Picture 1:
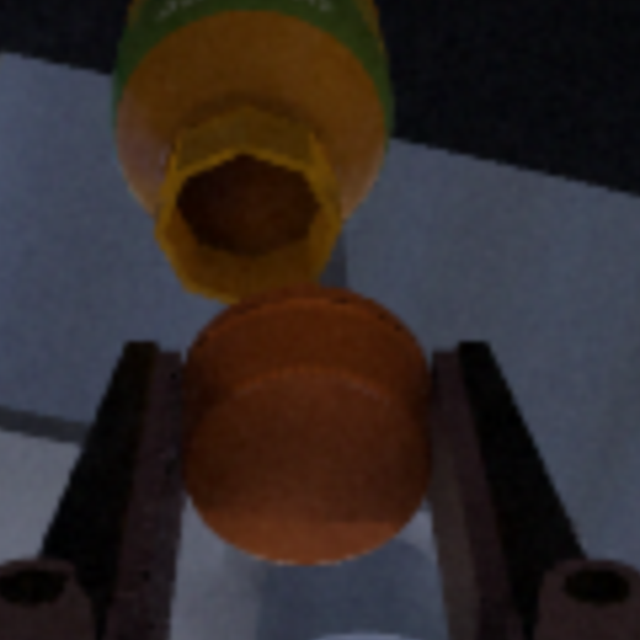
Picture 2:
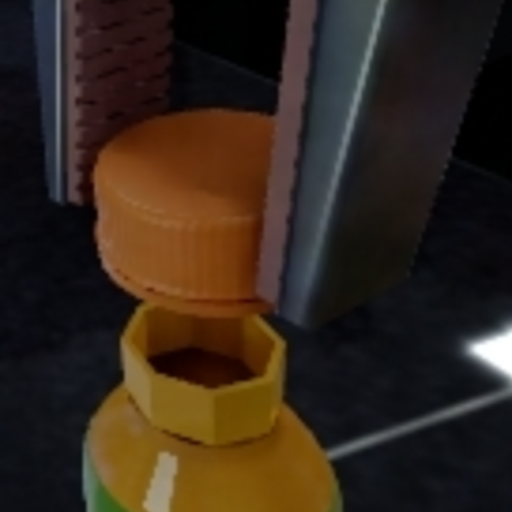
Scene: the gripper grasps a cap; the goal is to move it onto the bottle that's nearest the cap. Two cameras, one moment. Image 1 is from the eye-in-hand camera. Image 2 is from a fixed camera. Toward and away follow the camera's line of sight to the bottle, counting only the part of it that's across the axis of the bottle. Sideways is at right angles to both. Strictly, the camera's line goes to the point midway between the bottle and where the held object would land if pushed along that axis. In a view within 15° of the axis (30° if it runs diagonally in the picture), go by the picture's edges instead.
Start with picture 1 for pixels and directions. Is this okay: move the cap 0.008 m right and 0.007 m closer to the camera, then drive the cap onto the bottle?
No. That move goes the wrong way. Swing the cap's back end 3° closer to the camera, pivoting on its leading end. Move the cap 0.008 m left and 0.007 m closer to the camera. Then push it straight on.
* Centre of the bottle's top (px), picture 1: [247, 229]
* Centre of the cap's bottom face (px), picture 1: [305, 391]
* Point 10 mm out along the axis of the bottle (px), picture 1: [247, 262]
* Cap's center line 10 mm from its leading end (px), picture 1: [306, 439]
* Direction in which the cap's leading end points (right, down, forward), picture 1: [0.00, -0.57, 0.82]
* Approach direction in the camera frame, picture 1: [0.00, -0.52, 0.85]
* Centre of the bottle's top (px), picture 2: [200, 340]
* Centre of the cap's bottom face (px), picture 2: [208, 244]
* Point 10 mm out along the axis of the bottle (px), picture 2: [199, 302]
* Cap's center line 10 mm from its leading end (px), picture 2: [205, 196]
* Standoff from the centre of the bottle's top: 0.032 m
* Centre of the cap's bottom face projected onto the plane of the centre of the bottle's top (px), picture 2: [209, 382]
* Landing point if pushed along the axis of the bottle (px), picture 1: [300, 273]
